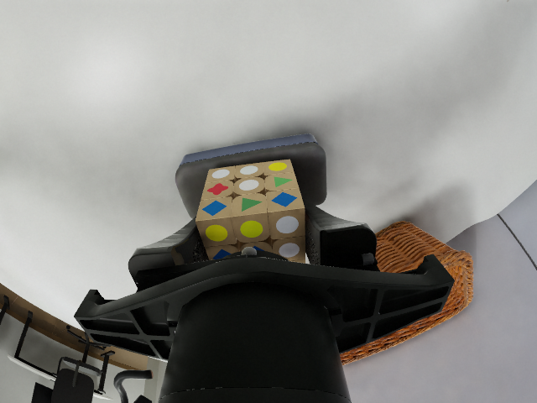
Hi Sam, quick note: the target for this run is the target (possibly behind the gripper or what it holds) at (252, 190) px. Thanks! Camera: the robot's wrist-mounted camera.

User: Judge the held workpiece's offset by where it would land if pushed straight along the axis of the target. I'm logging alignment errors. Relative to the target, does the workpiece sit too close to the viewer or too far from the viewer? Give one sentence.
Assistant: It sits too far from the viewer.
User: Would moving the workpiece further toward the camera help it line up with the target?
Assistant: Yes
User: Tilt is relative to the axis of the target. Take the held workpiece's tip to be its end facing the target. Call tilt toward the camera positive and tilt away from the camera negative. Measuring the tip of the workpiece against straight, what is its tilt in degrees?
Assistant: -5°
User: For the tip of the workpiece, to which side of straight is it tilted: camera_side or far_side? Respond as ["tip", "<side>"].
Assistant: ["tip", "far_side"]
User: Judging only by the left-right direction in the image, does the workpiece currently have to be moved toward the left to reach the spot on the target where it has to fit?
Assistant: Yes
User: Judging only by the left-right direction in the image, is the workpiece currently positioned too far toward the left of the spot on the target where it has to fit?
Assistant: No
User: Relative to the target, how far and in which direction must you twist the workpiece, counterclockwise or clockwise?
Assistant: Twist it 3° counterclockwise.
